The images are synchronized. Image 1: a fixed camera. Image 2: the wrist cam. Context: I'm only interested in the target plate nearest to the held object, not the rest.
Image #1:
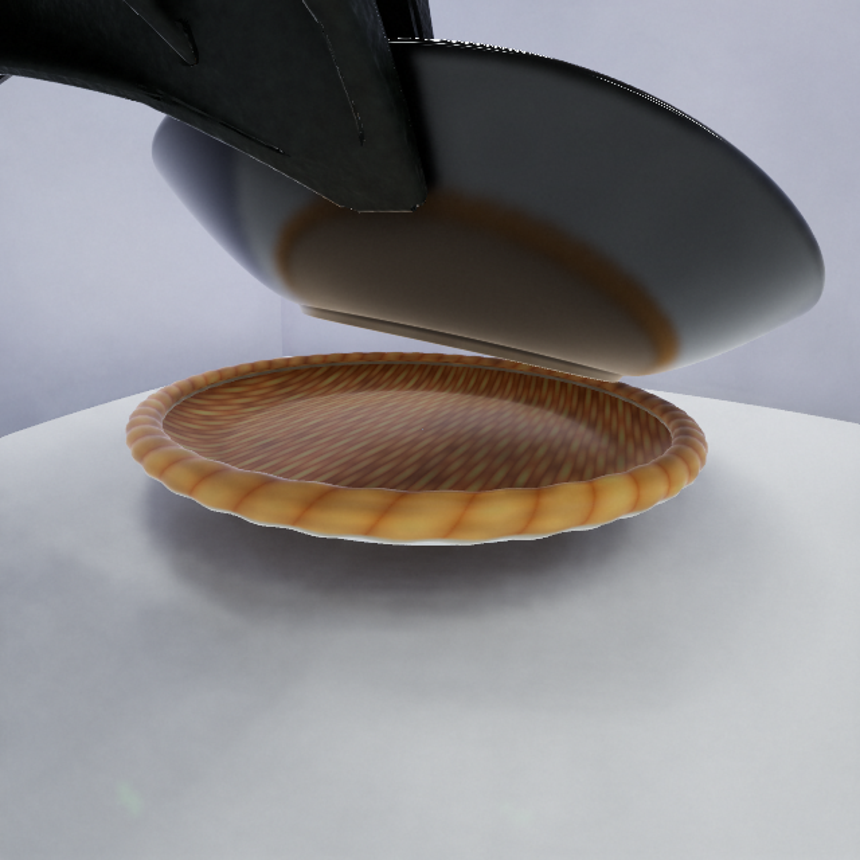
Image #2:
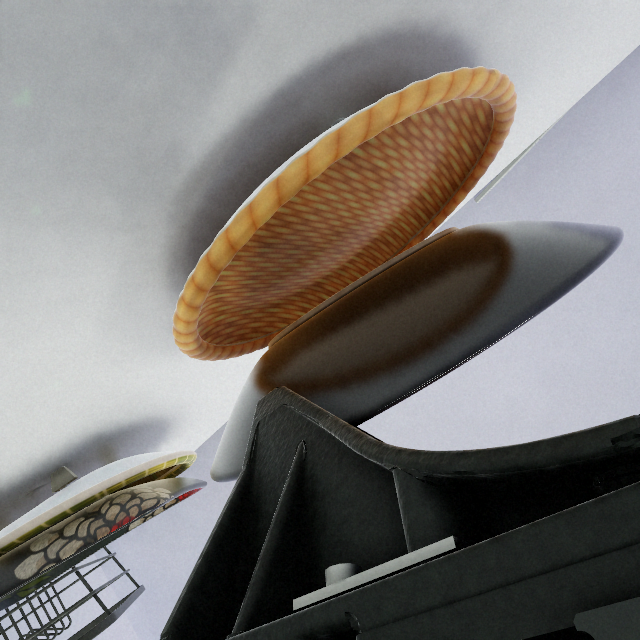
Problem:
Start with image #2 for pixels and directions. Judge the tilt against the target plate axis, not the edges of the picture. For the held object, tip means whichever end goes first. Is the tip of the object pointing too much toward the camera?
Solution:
Yes
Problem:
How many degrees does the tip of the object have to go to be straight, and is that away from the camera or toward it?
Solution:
8°, away from the camera
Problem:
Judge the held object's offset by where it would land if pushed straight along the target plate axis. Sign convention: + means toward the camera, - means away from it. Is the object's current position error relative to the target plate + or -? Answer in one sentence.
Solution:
The error is -.
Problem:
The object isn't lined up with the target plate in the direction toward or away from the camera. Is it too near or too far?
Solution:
Too far
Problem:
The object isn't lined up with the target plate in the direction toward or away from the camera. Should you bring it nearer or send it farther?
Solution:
Nearer
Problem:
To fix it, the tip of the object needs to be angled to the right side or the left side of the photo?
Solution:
It needs to be angled to the left side.
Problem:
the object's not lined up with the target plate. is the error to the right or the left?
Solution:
to the left
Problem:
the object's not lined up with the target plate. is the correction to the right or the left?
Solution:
to the right
